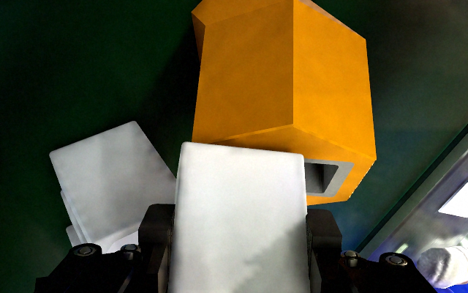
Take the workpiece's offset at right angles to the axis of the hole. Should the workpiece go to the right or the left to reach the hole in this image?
The right
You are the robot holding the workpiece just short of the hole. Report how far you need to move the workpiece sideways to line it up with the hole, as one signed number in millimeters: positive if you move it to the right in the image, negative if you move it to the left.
+13.1 mm
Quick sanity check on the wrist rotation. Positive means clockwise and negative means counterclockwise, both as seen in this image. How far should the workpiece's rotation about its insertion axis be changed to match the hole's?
-7°
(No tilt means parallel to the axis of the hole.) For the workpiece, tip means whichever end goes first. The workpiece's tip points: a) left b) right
a
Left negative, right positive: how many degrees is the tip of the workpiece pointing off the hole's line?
-2°
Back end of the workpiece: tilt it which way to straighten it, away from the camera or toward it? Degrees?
Away from the camera, 2°
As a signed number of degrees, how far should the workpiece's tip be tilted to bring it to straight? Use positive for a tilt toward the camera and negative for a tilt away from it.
+2°
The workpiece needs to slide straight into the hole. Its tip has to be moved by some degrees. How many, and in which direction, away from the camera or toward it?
2 degrees, toward the camera.
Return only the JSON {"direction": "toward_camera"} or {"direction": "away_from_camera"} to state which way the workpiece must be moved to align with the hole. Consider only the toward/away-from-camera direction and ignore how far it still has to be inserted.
{"direction": "away_from_camera"}
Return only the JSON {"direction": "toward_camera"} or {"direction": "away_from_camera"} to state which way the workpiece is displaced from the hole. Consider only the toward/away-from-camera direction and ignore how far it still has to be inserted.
{"direction": "toward_camera"}
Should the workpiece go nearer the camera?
No
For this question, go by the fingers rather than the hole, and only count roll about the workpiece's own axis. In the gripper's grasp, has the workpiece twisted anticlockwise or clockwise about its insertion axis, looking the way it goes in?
Clockwise
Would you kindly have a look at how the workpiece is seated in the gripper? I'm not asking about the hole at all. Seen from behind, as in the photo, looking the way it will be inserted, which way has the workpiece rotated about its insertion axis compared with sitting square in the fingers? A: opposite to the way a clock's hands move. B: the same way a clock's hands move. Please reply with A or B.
B
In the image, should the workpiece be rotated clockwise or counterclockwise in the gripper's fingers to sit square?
counterclockwise
